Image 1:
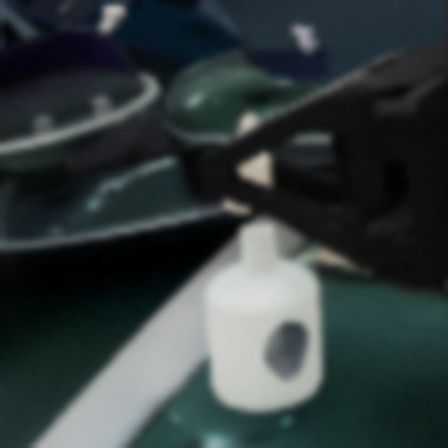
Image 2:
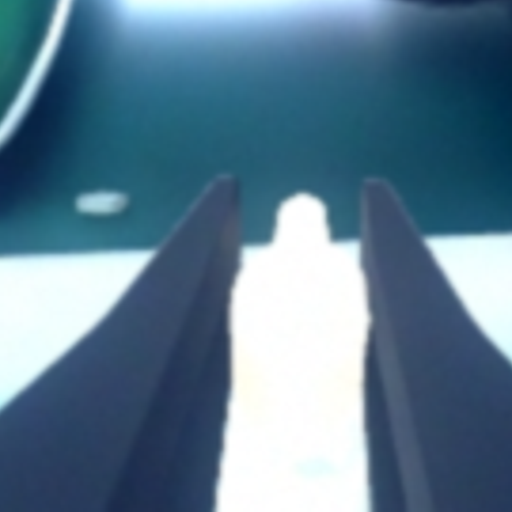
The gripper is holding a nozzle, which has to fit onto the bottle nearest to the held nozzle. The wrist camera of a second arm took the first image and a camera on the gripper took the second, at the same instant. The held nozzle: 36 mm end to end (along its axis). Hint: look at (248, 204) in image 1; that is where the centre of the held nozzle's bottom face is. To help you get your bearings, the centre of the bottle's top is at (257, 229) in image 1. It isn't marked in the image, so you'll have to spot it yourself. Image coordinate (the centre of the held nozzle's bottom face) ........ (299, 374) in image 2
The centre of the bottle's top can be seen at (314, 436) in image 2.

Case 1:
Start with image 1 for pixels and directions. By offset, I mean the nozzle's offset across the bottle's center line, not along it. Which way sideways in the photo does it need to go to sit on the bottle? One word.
right
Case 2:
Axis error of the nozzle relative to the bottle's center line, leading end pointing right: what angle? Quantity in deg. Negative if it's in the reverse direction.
-2.5
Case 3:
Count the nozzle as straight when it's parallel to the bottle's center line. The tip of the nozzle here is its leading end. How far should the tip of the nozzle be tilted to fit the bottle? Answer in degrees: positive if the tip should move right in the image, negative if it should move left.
+2.5°
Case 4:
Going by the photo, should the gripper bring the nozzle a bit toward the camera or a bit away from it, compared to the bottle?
A bit away from the camera, 0.8 mm.
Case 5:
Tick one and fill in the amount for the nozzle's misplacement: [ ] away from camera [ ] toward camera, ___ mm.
Toward camera, 0.8 mm
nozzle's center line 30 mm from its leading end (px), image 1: (246, 131)
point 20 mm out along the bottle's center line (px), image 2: (314, 355)
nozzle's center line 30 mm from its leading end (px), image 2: (294, 239)
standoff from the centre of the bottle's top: 11.7 mm
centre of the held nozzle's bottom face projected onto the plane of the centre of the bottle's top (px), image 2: (300, 420)
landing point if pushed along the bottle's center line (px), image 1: (250, 231)
